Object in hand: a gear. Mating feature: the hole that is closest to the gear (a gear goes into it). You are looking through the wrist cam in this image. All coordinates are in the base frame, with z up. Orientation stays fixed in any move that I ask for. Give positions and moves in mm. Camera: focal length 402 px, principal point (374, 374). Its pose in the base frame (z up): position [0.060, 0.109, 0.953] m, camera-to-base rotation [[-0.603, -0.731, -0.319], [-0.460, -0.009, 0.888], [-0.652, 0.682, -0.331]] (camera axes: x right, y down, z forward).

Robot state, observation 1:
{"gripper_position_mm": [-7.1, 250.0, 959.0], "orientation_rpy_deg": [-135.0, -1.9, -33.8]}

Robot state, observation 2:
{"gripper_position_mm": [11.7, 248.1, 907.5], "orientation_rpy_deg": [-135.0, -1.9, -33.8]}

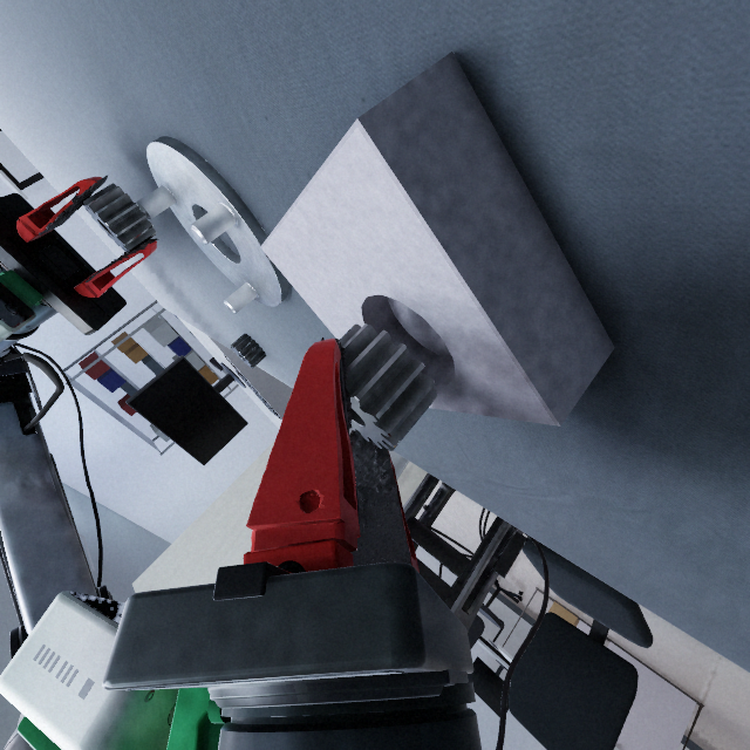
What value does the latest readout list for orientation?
[-135.0, -1.9, -33.8]
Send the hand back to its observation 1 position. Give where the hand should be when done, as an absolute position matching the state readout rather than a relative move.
[-7.1, 250.0, 959.0]
